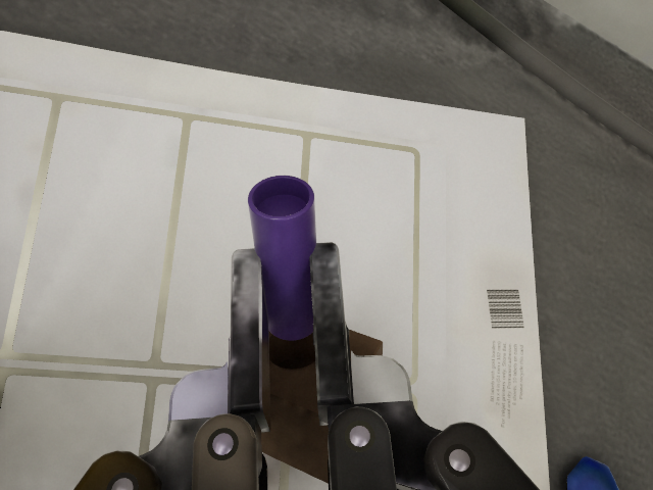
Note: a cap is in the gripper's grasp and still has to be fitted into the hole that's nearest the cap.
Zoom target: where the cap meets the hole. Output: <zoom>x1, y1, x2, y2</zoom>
<zoom>130, 90, 490, 450</zoom>
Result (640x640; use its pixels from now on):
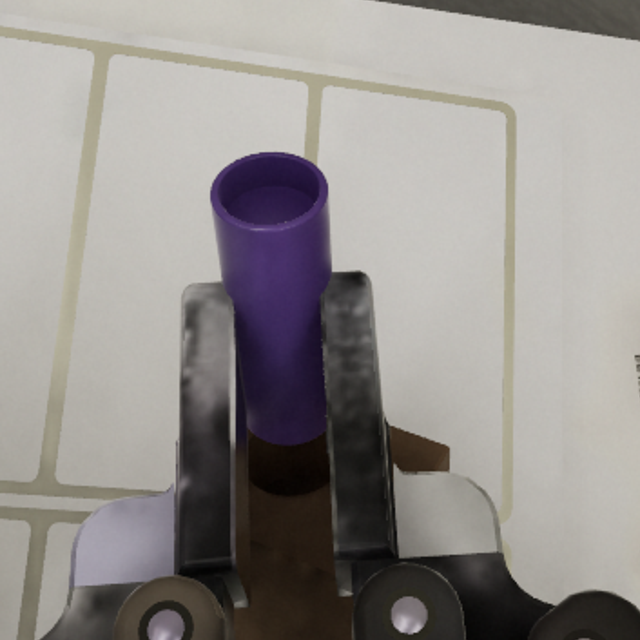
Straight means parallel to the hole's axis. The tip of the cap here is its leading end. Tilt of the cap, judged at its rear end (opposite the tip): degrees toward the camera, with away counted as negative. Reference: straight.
9°
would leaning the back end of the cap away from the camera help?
yes
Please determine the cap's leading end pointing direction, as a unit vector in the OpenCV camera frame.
[0.01, 0.68, 0.73]
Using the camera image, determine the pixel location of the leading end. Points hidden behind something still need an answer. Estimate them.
[289, 405]
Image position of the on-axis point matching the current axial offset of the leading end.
[288, 408]
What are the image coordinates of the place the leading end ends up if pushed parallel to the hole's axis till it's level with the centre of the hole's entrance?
[293, 453]
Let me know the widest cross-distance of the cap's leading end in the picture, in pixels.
98 px
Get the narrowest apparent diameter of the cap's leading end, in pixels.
79 px
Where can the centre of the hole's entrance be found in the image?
[292, 456]
